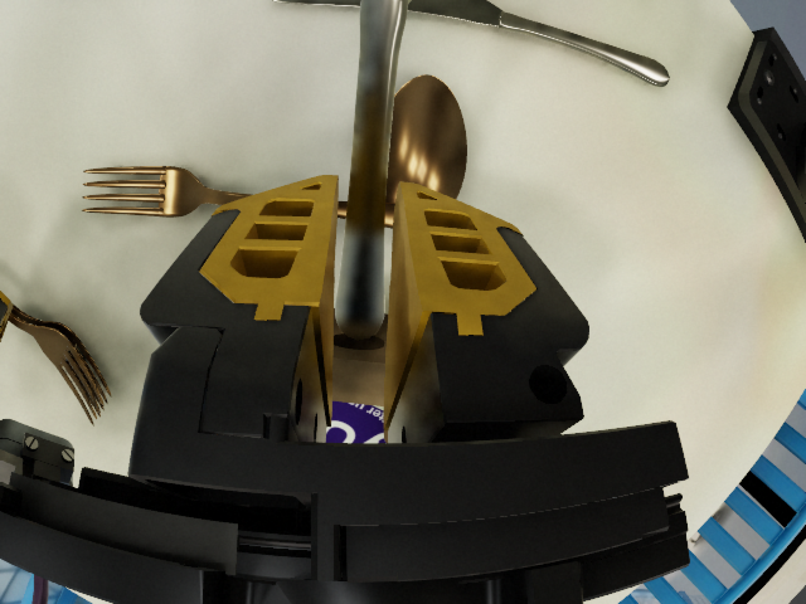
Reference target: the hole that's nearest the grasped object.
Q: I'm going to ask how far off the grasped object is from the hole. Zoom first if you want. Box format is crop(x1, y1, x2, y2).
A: crop(240, 160, 460, 380)
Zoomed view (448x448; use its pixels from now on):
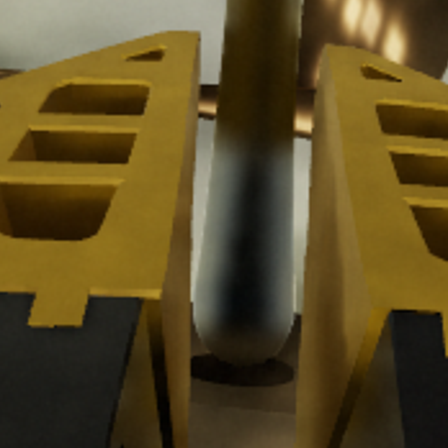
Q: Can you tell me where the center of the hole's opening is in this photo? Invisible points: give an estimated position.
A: (239, 369)
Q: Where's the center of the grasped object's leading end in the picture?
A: (240, 358)
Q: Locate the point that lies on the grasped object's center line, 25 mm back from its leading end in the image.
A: (248, 256)
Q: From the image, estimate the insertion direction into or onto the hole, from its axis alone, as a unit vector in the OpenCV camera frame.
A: [-0.12, 0.73, 0.67]
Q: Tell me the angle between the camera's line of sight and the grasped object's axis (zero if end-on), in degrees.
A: 40
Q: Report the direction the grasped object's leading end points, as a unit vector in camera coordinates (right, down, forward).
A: [-0.12, 0.71, 0.70]
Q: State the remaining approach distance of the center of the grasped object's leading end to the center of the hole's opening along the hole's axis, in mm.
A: 1 mm
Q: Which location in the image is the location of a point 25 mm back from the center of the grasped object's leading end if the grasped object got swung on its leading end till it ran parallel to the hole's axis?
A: (248, 252)
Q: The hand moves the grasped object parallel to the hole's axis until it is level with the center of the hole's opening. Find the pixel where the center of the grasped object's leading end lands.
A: (240, 362)
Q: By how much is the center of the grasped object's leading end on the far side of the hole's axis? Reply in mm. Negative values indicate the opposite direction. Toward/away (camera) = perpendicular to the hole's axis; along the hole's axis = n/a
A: +2
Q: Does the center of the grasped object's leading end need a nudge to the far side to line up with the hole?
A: no
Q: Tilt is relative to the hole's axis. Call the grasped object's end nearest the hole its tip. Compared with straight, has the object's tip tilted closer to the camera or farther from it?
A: Farther from the camera.
